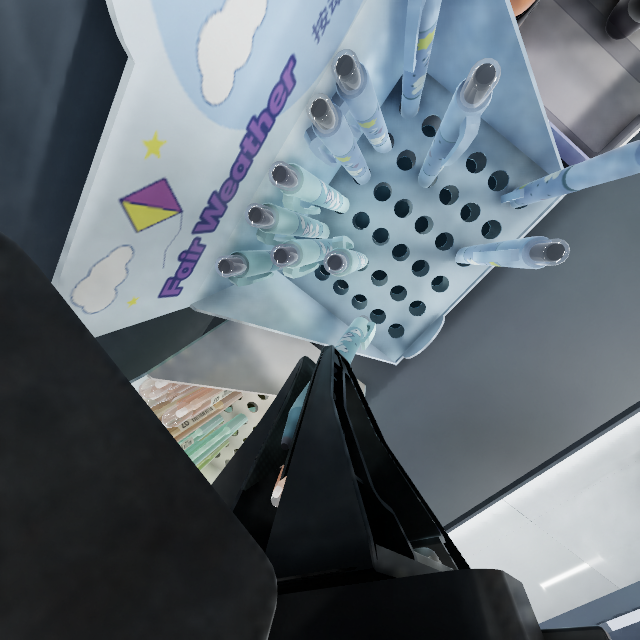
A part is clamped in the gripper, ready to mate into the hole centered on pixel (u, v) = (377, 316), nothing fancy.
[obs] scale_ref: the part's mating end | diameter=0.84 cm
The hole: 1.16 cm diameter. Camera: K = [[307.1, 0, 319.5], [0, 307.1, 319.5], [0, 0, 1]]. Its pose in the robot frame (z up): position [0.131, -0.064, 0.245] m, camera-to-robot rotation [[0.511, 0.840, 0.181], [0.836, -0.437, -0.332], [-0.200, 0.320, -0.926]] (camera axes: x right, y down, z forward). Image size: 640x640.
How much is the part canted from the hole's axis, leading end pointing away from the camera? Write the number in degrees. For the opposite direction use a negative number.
4
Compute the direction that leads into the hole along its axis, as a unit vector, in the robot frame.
[0.00, 0.00, -1.00]
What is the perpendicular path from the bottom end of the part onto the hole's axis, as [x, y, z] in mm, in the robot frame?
[5.2, 7.8, 0.0]
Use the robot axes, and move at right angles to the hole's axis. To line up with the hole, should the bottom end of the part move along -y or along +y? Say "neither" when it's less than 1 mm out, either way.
+y
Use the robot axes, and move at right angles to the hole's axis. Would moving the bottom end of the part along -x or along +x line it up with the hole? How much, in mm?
+x, 5 mm
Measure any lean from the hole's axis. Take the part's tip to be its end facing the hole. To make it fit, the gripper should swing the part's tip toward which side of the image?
Left
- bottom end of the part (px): [363, 320]
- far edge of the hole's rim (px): [376, 324]
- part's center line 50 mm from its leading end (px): [349, 342]
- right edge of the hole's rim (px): [386, 317]
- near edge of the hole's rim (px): [379, 308]
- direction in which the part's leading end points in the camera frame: [0.29, -0.24, 0.93]
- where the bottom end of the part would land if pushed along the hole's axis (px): [364, 315]
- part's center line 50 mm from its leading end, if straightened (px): [357, 350]
